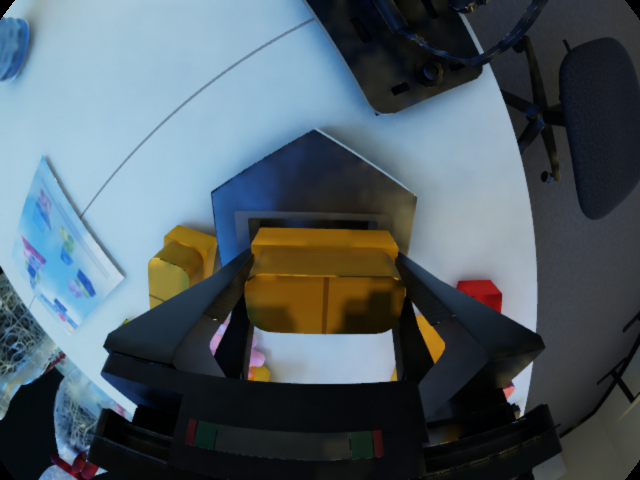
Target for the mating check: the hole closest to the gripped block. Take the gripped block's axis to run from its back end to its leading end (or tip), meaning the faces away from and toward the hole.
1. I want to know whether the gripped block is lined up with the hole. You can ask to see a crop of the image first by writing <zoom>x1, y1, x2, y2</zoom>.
<zoom>150, 150, 440, 440</zoom>
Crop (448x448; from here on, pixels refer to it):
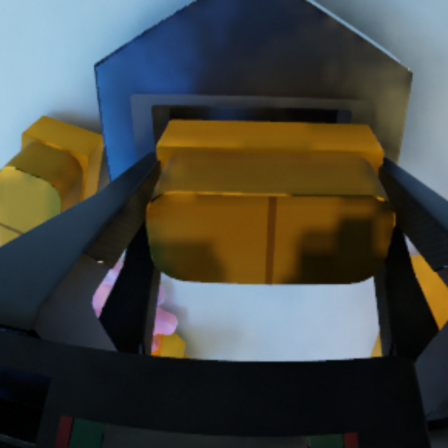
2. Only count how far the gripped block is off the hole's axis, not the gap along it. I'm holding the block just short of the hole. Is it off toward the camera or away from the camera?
It's off away from the camera.
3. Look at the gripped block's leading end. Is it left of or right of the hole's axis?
right
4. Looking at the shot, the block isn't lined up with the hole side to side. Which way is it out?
Right
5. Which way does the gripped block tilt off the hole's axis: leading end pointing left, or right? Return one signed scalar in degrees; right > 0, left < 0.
-1
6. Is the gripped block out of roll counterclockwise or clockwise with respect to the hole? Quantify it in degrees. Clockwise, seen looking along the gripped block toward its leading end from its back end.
0 degrees
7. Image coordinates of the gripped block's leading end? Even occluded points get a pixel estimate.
[268, 166]
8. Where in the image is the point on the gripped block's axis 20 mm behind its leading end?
[269, 200]
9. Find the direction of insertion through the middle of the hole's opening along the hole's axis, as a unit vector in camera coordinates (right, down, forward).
[0.01, -0.42, 0.91]
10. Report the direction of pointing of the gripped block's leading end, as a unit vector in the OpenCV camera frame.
[0.00, -0.42, 0.91]
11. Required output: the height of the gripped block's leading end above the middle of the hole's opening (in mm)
3.2
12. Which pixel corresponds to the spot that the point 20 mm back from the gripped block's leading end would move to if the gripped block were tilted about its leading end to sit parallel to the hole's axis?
[268, 200]
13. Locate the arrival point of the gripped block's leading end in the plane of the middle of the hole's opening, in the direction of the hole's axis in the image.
[268, 161]
